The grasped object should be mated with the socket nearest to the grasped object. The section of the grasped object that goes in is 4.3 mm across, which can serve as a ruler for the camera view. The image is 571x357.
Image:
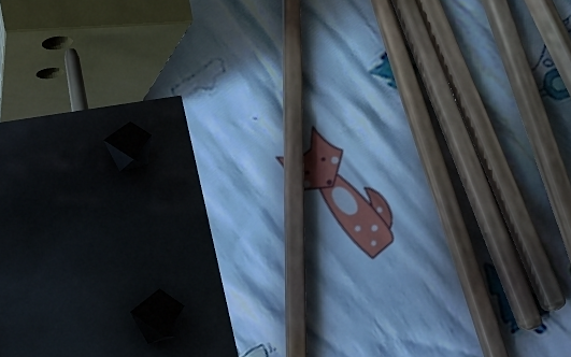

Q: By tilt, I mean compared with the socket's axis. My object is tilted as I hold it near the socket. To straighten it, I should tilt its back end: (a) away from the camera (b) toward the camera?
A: a
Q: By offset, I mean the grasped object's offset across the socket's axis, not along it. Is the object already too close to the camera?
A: Yes
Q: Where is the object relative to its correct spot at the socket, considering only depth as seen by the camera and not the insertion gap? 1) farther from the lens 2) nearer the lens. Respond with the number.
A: 2
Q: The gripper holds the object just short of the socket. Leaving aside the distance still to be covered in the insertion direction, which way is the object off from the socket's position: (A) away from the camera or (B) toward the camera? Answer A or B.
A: B
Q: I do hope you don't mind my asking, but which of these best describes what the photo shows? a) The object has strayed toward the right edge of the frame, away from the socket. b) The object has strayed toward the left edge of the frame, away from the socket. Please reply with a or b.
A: a
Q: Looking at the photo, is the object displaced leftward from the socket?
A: No
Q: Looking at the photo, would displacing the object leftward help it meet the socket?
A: Yes
